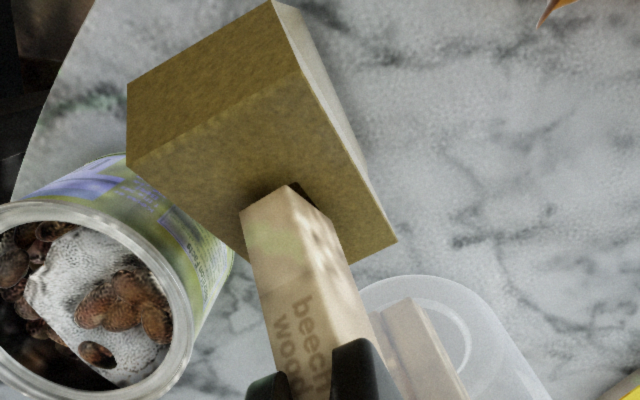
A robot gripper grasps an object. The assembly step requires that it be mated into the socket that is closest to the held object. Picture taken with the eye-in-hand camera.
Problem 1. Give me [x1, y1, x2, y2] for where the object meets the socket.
[140, 100, 440, 400]
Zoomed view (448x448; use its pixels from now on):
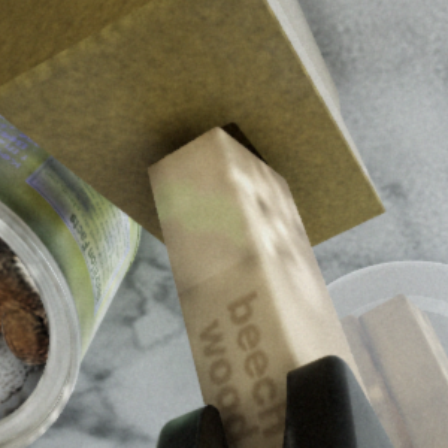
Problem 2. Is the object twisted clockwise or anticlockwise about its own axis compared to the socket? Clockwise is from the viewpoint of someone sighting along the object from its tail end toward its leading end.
anticlockwise
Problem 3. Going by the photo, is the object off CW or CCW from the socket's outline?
It's off 7° CCW.
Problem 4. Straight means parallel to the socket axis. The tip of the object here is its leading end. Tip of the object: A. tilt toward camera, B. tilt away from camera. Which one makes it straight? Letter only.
B
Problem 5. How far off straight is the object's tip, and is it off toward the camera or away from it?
6°, toward the camera
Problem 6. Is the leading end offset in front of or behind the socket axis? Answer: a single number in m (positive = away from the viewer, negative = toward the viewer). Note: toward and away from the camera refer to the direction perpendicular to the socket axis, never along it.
-0.007
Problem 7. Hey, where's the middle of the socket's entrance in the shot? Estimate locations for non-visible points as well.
[225, 182]
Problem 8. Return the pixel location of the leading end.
[220, 172]
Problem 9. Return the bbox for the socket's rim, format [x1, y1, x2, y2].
[146, 120, 292, 233]
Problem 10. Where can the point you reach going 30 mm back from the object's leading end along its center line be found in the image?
[271, 334]
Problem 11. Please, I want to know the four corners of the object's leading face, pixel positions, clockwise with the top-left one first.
[144, 166], [217, 123], [286, 178], [223, 213]
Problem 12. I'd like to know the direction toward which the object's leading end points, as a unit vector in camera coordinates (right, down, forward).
[-0.29, -0.79, 0.54]
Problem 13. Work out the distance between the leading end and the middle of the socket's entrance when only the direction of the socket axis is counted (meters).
0.003 m
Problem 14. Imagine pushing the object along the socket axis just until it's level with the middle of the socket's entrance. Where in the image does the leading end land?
[216, 160]
